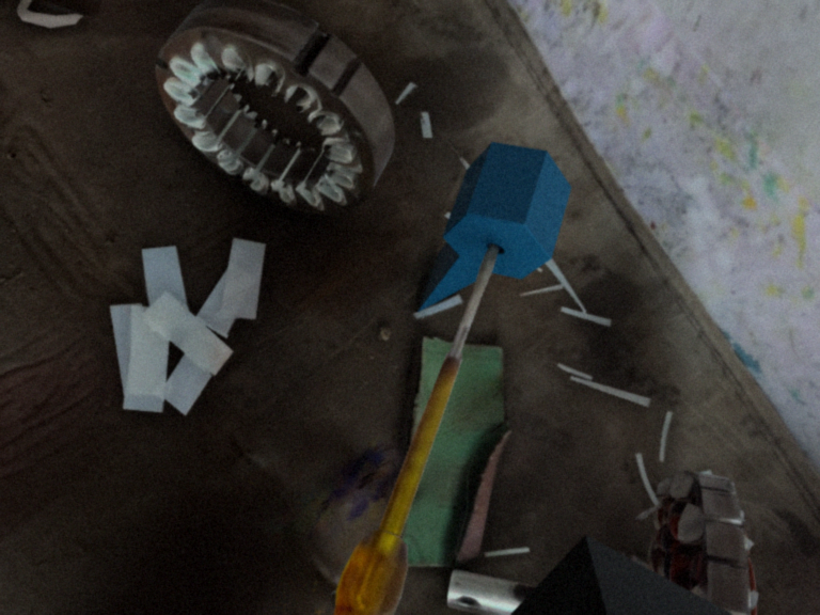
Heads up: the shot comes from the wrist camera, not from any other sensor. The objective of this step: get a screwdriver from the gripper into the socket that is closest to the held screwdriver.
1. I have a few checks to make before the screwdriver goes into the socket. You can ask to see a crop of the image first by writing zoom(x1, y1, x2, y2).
zoom(440, 210, 550, 320)
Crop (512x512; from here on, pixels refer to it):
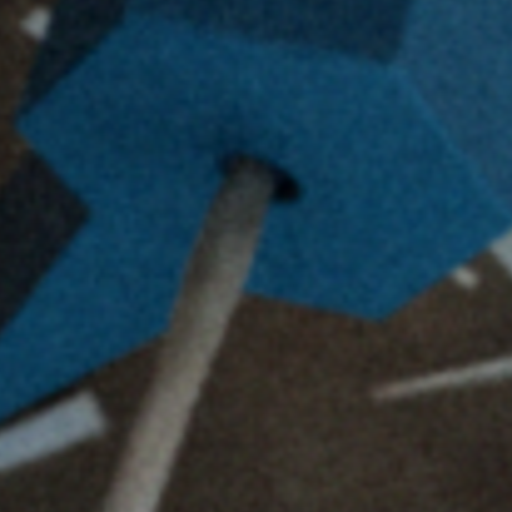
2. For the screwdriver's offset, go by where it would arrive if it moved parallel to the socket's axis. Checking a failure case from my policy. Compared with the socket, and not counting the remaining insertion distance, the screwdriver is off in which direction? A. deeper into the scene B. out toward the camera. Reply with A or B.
B
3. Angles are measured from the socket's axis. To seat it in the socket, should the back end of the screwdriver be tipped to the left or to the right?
right
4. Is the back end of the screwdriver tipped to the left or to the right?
left
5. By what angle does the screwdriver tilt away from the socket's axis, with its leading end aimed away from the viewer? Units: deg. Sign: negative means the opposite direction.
5
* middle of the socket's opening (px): [258, 177]
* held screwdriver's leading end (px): [255, 164]
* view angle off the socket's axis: 57 degrees
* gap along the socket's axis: 3 mm
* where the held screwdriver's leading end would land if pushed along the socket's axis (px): [264, 135]
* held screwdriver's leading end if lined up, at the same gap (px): [249, 205]
